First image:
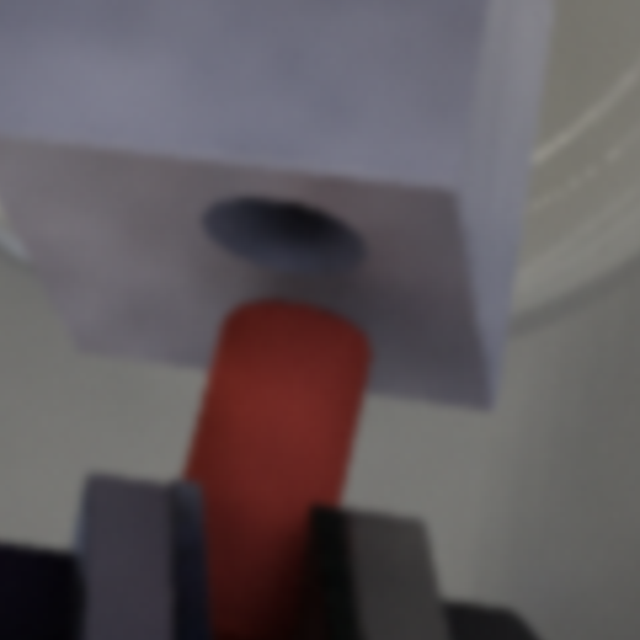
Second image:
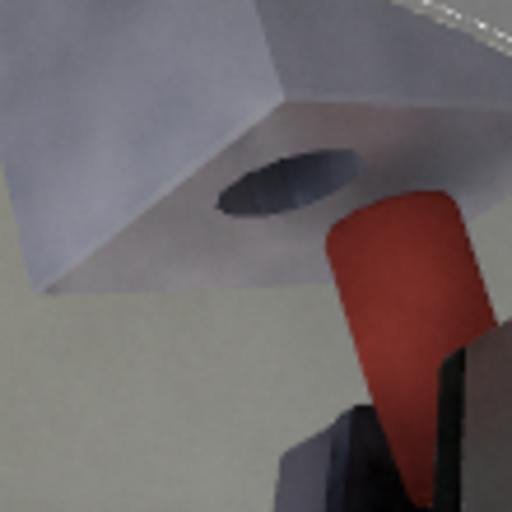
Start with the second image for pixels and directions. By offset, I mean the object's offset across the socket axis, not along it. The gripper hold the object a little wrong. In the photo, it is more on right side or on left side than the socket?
Right side
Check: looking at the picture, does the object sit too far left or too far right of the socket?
Too far right
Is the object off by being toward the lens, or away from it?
Away from the lens, 4.9 mm.
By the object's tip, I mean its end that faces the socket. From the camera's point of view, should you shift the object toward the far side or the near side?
The near side
